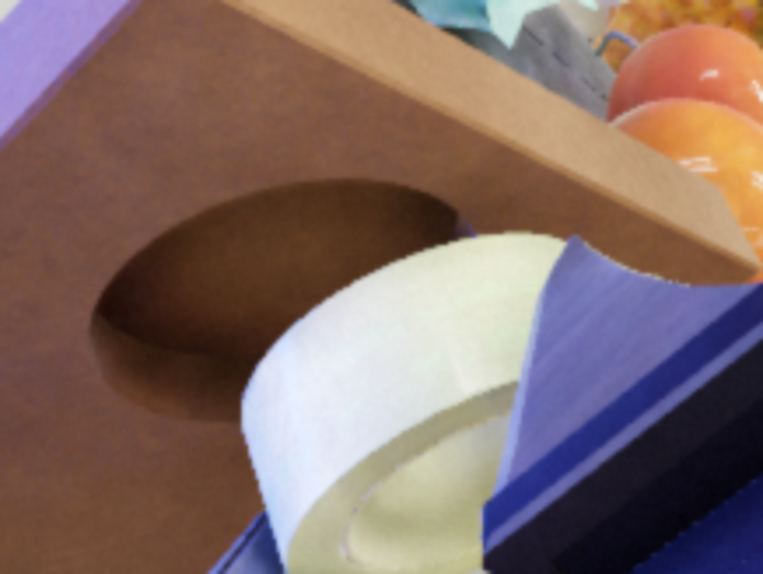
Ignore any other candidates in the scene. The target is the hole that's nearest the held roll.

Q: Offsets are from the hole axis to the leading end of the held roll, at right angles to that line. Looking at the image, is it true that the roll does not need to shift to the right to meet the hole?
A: Yes

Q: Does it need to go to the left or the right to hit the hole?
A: left

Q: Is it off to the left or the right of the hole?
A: right

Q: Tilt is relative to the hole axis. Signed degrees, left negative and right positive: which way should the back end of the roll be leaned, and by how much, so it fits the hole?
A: -6°

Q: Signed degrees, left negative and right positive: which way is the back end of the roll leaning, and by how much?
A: +6°

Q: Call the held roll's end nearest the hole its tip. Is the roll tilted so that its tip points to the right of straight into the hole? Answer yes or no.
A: no

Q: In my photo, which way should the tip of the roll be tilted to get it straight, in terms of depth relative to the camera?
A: Away from the camera

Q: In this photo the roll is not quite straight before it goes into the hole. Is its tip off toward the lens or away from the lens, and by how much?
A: Toward the lens, 4°

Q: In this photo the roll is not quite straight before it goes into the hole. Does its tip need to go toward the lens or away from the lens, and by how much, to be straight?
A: Away from the lens, 4°
